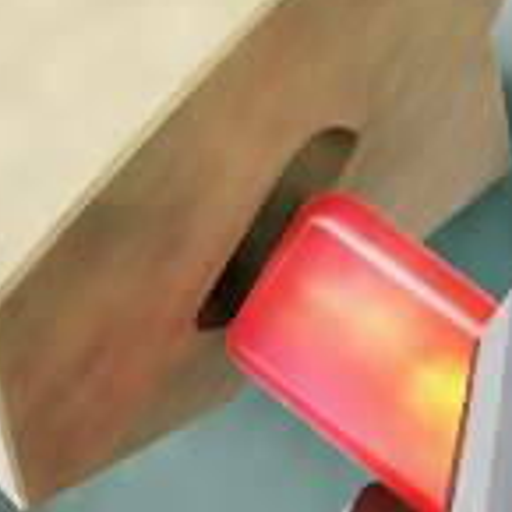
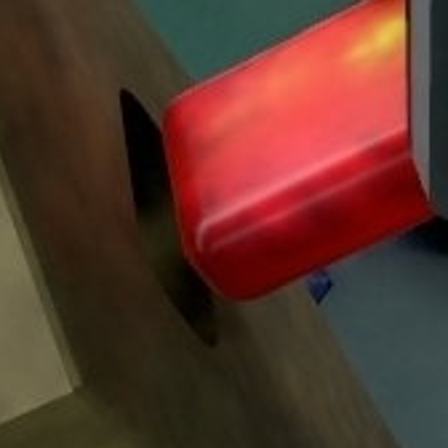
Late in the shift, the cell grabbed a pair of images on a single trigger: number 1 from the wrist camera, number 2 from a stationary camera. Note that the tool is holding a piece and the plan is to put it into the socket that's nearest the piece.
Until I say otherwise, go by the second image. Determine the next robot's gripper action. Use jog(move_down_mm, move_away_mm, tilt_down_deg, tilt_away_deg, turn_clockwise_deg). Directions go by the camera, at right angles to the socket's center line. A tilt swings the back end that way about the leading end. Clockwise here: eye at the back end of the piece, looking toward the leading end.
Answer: jog(-0.3, 2.8, 0, -3, 0)
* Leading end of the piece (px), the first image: (272, 265)
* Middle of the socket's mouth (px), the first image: (275, 234)
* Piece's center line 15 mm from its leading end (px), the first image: (377, 349)
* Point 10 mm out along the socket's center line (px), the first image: (341, 292)
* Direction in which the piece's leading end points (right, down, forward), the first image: [-0.77, -0.60, 0.23]
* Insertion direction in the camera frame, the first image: [-0.73, -0.63, 0.25]
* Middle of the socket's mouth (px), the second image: (167, 213)
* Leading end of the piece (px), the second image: (181, 209)
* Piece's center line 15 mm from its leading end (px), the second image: (319, 142)
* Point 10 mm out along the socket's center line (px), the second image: (254, 170)
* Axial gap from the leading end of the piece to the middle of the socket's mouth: 2.2 mm
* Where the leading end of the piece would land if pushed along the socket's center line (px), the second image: (162, 219)
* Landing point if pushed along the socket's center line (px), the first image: (257, 252)
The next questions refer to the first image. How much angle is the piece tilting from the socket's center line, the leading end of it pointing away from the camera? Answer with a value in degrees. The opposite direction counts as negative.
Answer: -1
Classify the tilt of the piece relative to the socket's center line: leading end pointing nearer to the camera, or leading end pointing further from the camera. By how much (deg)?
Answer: 1° nearer
